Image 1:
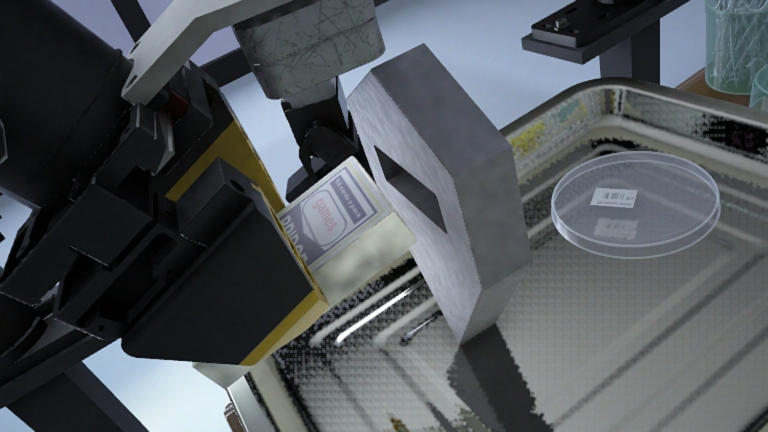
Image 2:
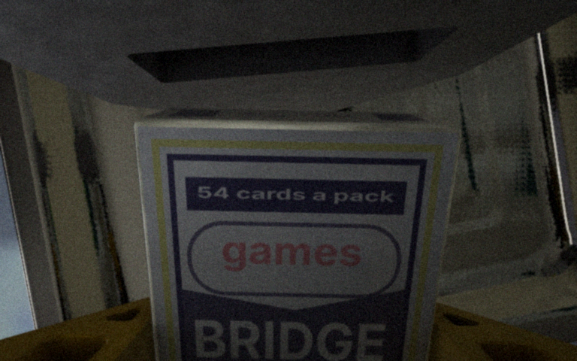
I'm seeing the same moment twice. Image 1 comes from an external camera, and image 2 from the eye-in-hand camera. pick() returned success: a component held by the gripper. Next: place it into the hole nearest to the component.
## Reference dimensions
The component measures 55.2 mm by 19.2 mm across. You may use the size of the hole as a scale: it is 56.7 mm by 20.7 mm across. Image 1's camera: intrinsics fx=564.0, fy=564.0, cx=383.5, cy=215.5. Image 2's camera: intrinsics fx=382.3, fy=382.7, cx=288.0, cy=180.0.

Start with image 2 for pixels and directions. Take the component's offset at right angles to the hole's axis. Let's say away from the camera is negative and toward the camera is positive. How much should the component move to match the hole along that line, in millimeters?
-2.5 mm
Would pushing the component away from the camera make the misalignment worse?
No
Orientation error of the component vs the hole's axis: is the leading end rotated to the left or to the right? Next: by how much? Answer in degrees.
7° right
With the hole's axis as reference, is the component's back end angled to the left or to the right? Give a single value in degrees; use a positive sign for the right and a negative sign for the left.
-7
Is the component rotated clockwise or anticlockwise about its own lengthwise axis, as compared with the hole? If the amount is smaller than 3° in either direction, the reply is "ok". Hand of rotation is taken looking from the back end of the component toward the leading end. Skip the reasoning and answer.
ok
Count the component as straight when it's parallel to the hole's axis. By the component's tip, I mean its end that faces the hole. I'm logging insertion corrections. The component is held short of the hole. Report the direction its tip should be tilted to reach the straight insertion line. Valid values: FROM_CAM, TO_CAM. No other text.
FROM_CAM
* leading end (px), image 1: (383, 194)
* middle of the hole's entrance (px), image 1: (408, 186)
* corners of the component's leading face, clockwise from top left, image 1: (352, 153), (374, 181), (419, 241), (394, 209)
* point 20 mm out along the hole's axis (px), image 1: (367, 208)
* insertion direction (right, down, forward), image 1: [0.86, -0.47, 0.21]
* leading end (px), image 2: (296, 115)
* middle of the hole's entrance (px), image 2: (292, 58)
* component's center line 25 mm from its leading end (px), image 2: (293, 237)
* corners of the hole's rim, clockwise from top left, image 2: (123, 54), (461, 26), (417, 61), (162, 83)
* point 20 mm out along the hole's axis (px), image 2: (301, 161)
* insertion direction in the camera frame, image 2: [-0.09, -1.00, -0.02]
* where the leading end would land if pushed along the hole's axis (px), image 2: (291, 54)
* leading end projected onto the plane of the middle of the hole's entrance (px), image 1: (406, 181)
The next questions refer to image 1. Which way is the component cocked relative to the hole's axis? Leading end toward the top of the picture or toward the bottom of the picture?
up
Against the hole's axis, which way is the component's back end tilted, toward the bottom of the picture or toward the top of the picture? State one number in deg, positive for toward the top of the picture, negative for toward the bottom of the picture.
-9
